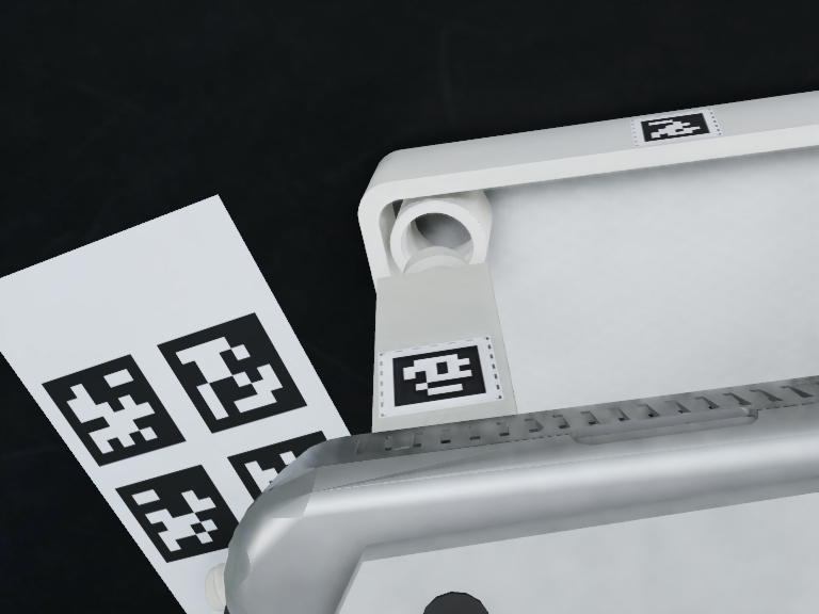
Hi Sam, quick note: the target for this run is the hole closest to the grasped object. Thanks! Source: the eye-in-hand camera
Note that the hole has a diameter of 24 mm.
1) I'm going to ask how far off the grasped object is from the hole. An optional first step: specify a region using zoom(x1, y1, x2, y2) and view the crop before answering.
zoom(230, 130, 540, 440)
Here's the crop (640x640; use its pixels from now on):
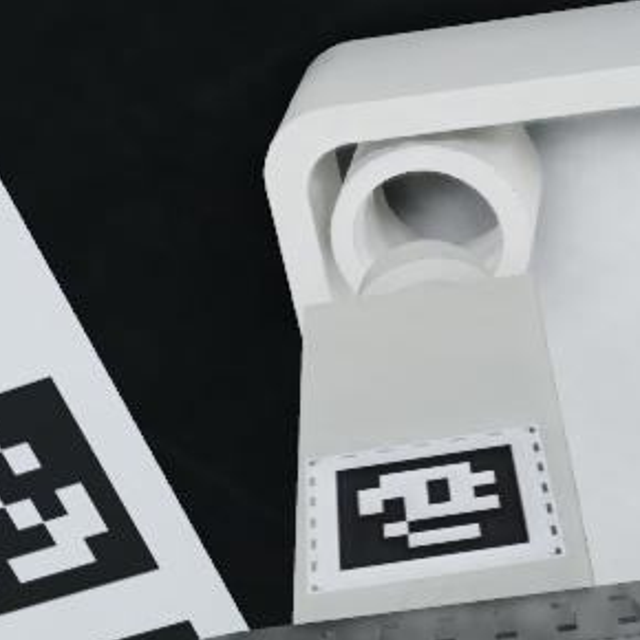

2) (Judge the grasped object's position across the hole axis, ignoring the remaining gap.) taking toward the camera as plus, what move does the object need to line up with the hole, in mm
-9 mm

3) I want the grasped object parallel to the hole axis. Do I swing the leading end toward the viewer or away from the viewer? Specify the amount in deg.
3° toward

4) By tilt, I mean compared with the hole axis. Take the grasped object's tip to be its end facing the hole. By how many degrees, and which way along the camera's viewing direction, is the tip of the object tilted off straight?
3° away from the camera

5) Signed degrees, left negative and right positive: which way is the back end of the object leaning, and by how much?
+9°

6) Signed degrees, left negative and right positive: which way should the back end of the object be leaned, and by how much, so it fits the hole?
-9°

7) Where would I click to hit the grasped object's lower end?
[426, 300]

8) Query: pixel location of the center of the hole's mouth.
[427, 239]

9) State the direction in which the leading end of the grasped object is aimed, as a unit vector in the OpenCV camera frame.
[-0.01, -0.48, 0.88]

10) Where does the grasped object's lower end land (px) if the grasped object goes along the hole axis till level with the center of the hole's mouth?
[453, 195]
